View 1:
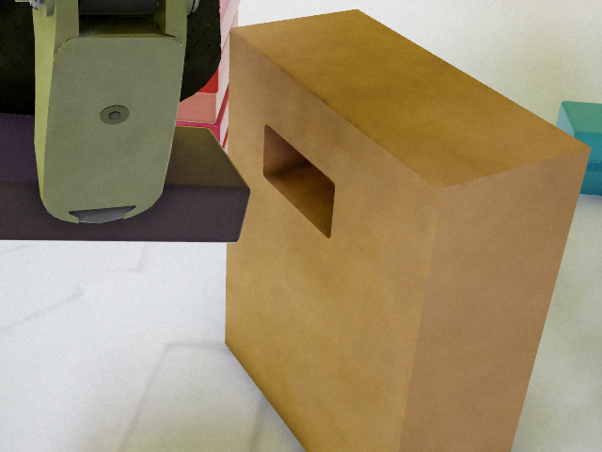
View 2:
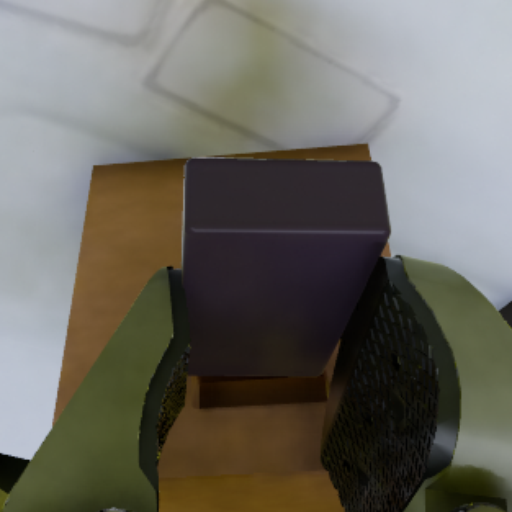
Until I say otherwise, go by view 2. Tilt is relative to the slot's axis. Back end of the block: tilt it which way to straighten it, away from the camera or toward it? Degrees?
Away from the camera, 12°
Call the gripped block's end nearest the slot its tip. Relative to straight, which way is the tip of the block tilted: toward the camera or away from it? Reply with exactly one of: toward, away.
away
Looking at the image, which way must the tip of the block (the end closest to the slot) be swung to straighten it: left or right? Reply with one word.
right
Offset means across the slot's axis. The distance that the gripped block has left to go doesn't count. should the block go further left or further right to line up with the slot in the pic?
further right
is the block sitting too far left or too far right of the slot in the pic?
too far left
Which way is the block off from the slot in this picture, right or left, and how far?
Left, 1.1 mm
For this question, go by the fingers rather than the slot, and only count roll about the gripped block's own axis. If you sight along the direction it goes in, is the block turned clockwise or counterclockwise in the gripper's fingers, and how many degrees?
Counterclockwise, 2 degrees
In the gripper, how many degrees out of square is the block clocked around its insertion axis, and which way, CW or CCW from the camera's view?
2° CCW
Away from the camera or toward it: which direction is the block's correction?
Away from the camera.
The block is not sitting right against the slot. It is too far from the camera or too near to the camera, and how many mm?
Too near to the camera, by 3.8 mm.
